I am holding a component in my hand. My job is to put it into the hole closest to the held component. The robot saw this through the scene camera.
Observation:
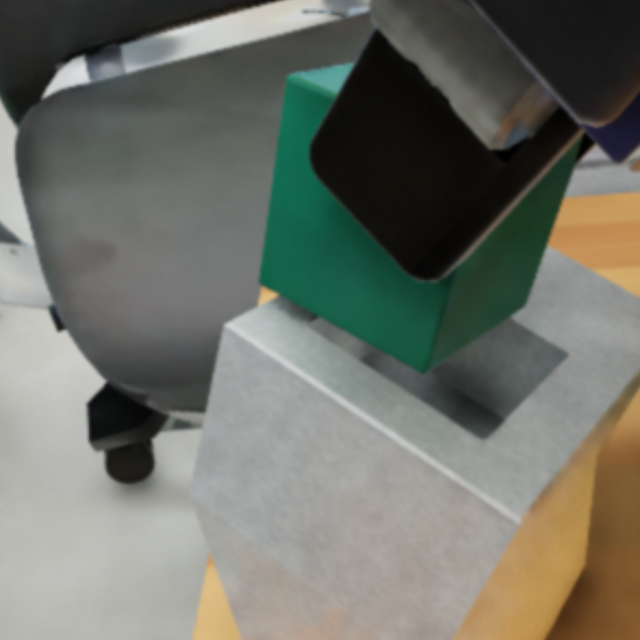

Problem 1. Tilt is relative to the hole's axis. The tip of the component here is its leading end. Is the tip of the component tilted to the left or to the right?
The tip is tilted to the right.
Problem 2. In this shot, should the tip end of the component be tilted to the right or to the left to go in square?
It should be tilted to the left.
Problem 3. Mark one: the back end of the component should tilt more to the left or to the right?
right
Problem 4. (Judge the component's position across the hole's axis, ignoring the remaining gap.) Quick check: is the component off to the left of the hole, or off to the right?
It's off to the left.
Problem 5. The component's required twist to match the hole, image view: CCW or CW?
CCW
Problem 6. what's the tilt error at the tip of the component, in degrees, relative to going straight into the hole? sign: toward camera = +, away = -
+3°
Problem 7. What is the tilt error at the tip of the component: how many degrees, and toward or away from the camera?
3° toward the camera
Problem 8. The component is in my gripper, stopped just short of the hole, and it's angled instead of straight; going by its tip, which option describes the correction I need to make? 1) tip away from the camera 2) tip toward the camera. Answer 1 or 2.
1
